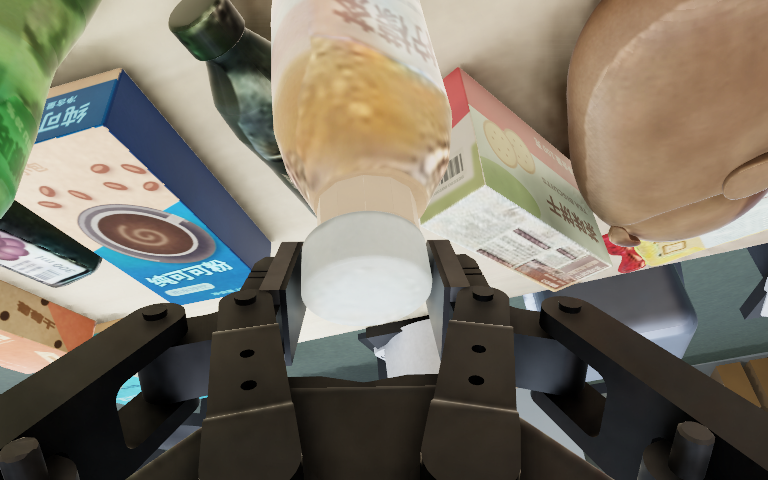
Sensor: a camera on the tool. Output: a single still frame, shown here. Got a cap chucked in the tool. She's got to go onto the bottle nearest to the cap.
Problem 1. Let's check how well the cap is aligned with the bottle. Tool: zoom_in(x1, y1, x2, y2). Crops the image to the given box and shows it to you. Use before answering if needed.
zoom_in(240, 150, 480, 390)
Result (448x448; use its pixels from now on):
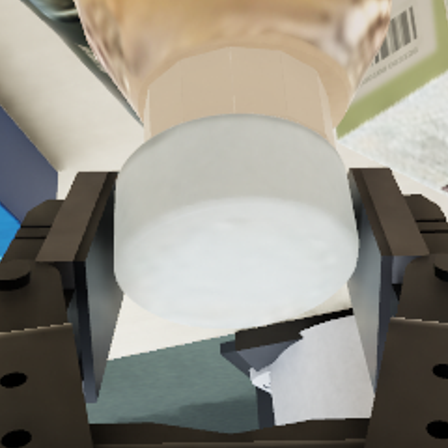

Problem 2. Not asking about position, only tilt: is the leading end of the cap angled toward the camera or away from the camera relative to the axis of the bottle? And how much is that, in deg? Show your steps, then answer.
If it were straight, the cap would be seen about 59° from end-on
It's seen about 53° from end-on
Its rear end leans 59 - 53 = 6° toward the camera, so its leading end points away from the camera
Answer: 6° away

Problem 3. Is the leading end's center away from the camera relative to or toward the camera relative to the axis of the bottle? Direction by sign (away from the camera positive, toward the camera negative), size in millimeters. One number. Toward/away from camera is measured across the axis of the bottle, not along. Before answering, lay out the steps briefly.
Leading end at (231, 187), bottle at (241, 168)
Gap along the axis ≈ 4.9 mm
Pushed straight on, it lands at (229, 163)
Its miss has a component of 6.6 px toward the camera
Scale that way ≈ 3.13 px/mm
Offset = 6.6 / 3.13 = 2.1 mm
Answer: -2.1
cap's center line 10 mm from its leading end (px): (235, 236)
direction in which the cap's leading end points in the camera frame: [-0.09, -0.79, 0.61]
